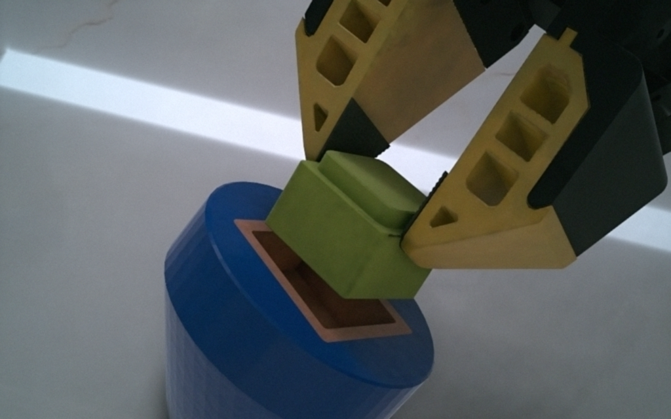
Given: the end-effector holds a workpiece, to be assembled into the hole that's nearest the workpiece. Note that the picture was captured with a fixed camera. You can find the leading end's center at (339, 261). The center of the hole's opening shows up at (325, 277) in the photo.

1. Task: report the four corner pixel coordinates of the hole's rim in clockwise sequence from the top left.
(249, 230), (326, 233), (397, 323), (324, 329)
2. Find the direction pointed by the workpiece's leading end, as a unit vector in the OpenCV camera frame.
[-0.49, 0.82, 0.30]
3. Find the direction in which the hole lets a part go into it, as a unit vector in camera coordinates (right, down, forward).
[-0.59, 0.71, 0.38]
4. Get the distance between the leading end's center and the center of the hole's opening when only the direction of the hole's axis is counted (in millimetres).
6.1 mm
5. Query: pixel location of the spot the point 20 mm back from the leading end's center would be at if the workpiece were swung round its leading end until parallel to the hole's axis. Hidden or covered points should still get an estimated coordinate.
(387, 205)
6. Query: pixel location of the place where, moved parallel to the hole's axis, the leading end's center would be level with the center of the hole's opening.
(325, 277)
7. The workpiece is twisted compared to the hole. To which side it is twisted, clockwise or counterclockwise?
Clockwise
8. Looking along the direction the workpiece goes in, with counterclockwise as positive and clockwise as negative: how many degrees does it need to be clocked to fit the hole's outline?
3°
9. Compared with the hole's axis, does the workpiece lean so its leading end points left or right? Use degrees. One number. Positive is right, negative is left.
8
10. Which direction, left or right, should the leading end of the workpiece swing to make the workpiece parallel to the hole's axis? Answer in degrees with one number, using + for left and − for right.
8
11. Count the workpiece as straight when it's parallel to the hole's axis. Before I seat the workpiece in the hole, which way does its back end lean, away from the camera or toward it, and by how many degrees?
Away from the camera, by 4 degrees.
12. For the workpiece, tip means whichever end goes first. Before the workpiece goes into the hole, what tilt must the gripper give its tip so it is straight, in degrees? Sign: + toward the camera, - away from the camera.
-4°
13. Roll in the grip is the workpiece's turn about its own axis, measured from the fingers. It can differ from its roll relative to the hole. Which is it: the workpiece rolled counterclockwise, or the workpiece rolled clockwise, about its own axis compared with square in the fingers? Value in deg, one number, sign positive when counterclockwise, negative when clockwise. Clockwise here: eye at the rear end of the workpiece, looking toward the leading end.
-1
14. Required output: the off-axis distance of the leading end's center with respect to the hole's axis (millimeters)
0.2 mm
